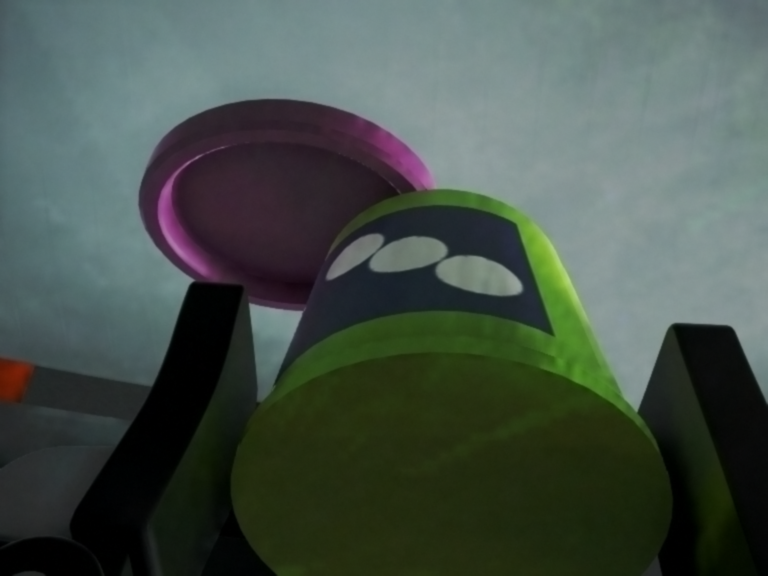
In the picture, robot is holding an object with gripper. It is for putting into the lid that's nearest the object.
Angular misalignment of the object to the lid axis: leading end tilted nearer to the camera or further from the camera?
further
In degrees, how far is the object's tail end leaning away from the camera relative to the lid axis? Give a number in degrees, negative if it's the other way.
-21
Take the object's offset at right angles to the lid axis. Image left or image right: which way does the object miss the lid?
Image right
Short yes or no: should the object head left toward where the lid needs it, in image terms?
Yes
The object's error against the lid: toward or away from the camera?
Toward
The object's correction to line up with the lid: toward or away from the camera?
Away
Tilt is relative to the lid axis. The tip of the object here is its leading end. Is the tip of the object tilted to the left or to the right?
The tip is tilted to the right.
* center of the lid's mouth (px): (289, 234)
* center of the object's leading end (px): (441, 286)
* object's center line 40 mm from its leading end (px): (431, 473)
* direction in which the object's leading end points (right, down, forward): [0.09, -0.54, 0.83]
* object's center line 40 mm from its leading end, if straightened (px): (428, 536)
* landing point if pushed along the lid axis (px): (443, 243)
